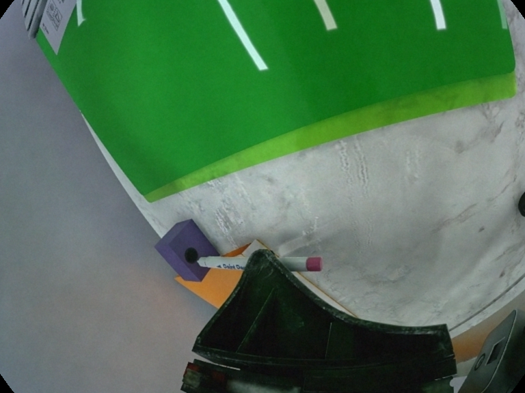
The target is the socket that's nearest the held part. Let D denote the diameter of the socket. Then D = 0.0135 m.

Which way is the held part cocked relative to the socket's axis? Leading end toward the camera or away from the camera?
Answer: Toward
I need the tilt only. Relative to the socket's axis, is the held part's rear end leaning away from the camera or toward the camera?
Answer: Away
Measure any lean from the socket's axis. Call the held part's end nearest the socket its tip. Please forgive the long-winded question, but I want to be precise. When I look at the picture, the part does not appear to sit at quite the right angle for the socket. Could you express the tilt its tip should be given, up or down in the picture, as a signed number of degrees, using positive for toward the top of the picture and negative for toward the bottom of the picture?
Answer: -4°
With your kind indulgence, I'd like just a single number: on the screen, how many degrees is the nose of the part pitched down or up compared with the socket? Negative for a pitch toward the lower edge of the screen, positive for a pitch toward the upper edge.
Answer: +4°
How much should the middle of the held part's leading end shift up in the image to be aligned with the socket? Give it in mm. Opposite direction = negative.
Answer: 5.6
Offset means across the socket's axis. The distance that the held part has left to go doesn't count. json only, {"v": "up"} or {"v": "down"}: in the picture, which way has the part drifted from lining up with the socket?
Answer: {"v": "down"}
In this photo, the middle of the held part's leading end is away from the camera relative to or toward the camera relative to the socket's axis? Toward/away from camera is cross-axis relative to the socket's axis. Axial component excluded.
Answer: Toward
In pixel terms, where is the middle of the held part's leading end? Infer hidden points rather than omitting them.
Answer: [197, 261]
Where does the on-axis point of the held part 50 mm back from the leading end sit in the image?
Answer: [243, 264]
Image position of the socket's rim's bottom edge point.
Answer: [192, 262]
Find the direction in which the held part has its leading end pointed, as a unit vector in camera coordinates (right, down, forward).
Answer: [-0.85, 0.14, 0.51]
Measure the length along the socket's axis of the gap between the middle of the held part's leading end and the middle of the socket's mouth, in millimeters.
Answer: 18.8 mm
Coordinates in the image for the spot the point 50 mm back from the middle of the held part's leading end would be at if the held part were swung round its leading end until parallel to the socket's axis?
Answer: [239, 259]
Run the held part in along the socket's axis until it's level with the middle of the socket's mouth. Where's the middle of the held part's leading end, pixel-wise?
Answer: [186, 261]
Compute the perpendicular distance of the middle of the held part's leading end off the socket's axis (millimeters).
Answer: 8.6 mm
